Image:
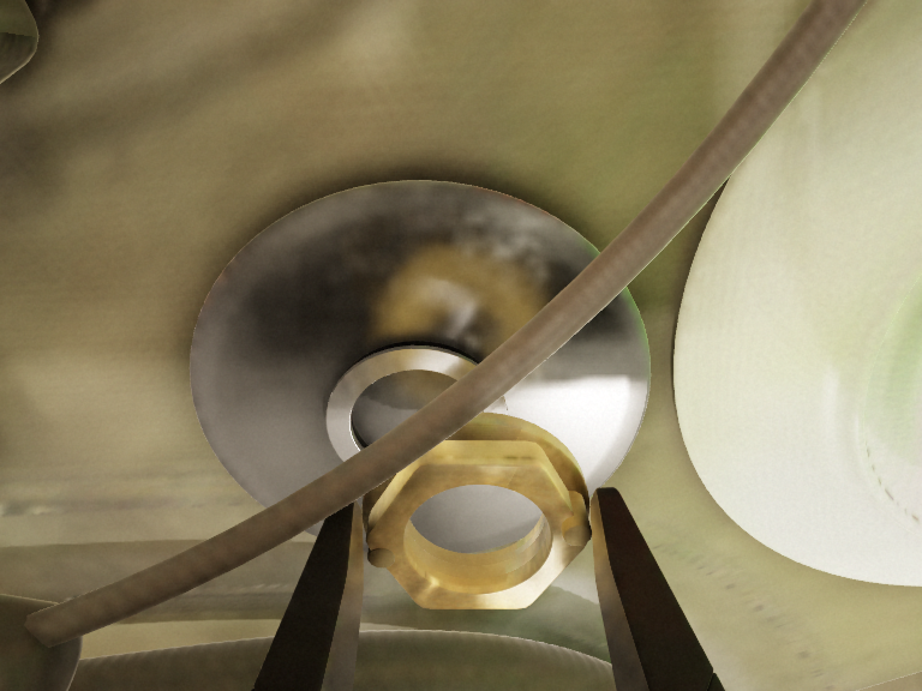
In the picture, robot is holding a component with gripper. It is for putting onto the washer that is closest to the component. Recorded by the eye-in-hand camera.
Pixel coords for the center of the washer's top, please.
(417, 425)
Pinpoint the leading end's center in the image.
(475, 503)
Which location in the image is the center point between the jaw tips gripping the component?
(465, 499)
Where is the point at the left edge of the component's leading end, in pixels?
(363, 504)
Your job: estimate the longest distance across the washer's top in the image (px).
184 px
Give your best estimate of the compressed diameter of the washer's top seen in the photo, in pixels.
143 px
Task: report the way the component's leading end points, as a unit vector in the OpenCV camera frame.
[-0.02, -0.48, 0.88]
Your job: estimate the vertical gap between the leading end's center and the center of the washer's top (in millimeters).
29 mm
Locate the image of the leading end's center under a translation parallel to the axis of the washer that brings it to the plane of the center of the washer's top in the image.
(469, 414)
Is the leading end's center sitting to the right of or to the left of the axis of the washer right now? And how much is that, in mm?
Right, 13 mm
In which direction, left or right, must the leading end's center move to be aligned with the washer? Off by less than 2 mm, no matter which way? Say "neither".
Left
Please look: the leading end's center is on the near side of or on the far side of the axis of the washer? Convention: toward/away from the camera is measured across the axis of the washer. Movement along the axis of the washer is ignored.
Near side
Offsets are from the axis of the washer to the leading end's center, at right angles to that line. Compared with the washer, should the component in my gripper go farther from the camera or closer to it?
It should go farther from the camera.
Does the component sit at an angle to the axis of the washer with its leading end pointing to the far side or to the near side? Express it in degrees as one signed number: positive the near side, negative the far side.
-3
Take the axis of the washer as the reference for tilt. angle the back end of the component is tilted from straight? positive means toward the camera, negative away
+3°
